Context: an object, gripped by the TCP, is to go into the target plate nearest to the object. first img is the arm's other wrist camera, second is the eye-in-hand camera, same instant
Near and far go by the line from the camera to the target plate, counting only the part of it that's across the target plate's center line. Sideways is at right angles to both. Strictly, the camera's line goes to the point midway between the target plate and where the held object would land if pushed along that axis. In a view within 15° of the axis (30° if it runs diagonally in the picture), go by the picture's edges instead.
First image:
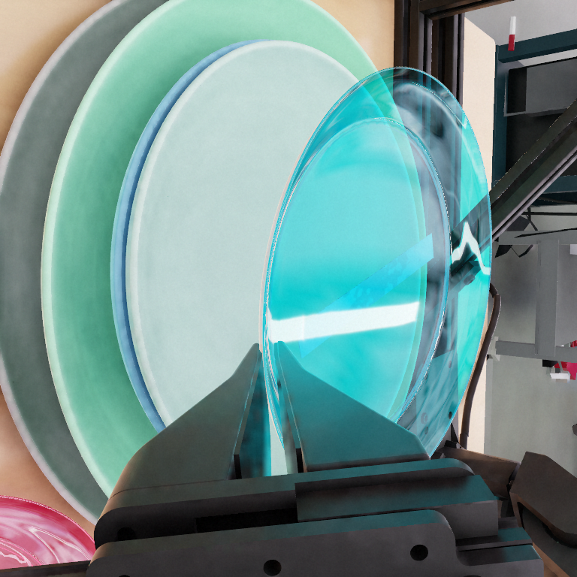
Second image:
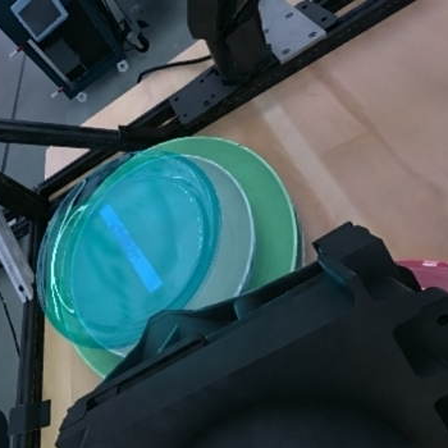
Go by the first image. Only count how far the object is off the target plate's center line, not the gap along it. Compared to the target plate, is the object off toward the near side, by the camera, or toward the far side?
Toward the near side, 18 mm.

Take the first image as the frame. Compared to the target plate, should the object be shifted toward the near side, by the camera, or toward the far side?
Toward the far side, 18 mm.

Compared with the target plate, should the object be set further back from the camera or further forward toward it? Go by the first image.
Further back

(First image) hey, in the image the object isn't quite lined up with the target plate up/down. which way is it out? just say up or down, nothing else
down

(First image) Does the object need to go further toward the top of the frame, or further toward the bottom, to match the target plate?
Further toward the top

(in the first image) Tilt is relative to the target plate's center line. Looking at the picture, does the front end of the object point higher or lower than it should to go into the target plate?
higher

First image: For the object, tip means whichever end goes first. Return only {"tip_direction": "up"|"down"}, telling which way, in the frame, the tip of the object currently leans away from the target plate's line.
{"tip_direction": "up"}

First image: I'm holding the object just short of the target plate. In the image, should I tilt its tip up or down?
Down
